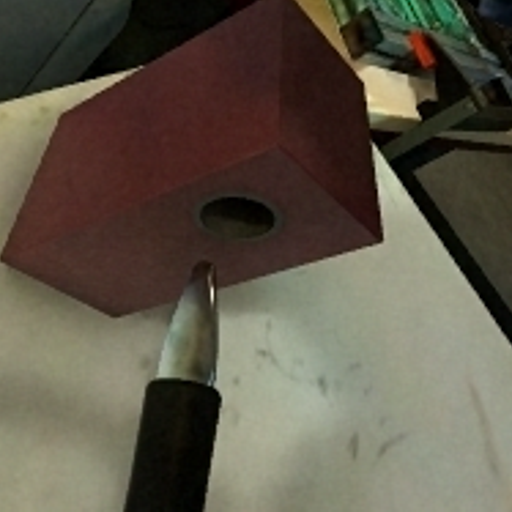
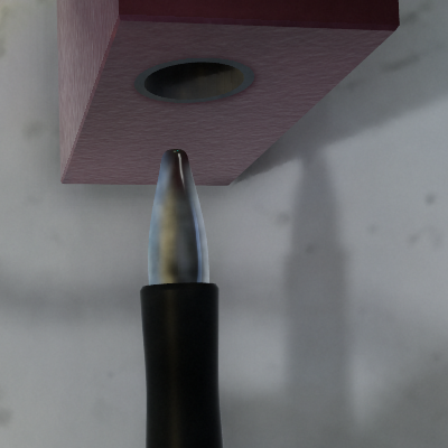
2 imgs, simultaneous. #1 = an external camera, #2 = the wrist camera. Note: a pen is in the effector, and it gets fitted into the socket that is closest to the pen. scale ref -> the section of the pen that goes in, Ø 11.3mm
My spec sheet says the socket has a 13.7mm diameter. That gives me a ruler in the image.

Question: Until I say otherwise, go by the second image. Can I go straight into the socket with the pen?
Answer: Not yet. Swing the pen's back end 4.0 degrees to the near side, pivoting on its leading end. Move the pen 3.0 mm right and 4.0 mm to the near side. Then slide it straight in.
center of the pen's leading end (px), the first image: (205, 263)
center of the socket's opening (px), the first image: (237, 218)
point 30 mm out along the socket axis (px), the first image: (219, 407)
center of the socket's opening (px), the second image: (193, 81)
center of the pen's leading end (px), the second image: (174, 150)
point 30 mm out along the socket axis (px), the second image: (200, 298)
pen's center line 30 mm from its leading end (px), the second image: (182, 362)
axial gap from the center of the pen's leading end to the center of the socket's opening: 8.3 mm
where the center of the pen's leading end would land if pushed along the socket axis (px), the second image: (172, 93)
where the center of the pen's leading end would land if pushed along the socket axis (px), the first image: (211, 220)
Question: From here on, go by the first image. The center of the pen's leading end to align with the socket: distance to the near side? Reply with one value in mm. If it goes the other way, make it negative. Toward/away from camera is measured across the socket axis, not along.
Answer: 1.7
